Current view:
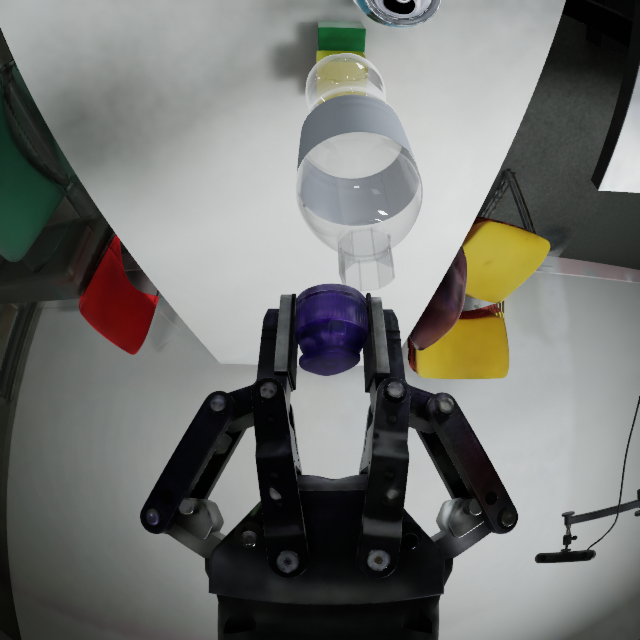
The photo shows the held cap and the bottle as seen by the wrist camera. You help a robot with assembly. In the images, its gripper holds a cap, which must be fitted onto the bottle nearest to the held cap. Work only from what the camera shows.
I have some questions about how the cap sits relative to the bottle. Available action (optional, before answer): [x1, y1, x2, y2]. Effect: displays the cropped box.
[210, 230, 420, 440]
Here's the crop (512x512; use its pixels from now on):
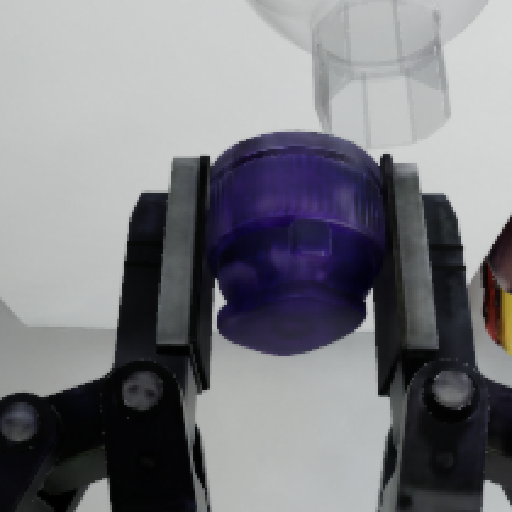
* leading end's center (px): (294, 184)
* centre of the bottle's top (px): (384, 113)
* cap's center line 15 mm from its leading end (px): (295, 257)
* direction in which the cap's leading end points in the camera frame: [0.01, -0.85, 0.53]
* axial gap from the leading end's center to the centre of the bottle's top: 14.0 mm
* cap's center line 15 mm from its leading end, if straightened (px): (295, 261)
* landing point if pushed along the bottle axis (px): (293, 120)

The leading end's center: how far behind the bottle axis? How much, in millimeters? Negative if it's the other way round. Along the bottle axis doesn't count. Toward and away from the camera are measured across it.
1.0

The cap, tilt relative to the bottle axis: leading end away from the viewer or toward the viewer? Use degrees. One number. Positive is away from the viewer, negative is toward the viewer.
6
